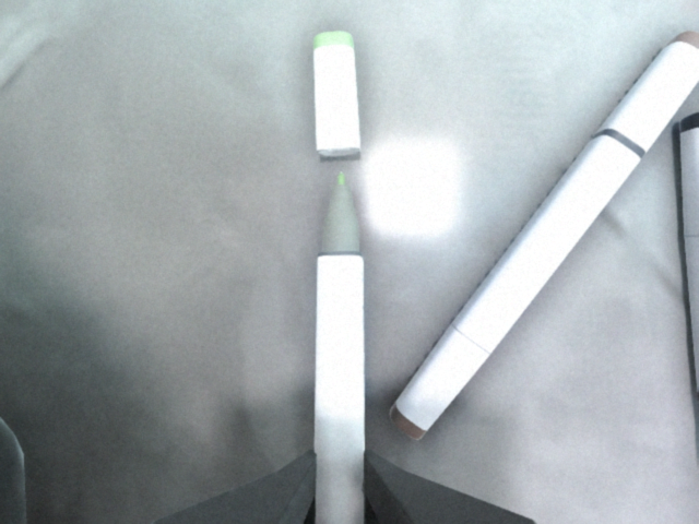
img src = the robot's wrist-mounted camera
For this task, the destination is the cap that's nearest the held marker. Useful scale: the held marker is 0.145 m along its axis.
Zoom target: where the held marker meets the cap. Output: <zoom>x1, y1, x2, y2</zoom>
<zoom>270, 110, 410, 250</zoom>
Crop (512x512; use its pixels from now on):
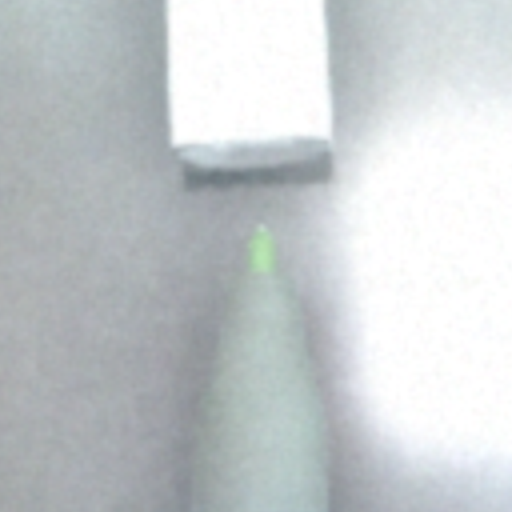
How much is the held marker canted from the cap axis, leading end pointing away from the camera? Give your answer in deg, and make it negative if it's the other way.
16
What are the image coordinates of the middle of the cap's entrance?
(254, 155)
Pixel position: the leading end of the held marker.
(262, 223)
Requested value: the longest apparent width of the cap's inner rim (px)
135 px
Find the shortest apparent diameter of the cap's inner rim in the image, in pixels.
26 px
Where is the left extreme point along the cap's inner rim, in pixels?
(185, 159)
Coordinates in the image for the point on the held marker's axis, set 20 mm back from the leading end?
(261, 431)
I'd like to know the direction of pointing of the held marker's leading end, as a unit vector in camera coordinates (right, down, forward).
[0.00, -0.98, 0.22]
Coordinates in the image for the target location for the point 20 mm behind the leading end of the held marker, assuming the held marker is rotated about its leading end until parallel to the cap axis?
(273, 440)
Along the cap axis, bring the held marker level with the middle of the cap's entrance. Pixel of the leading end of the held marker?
(259, 156)
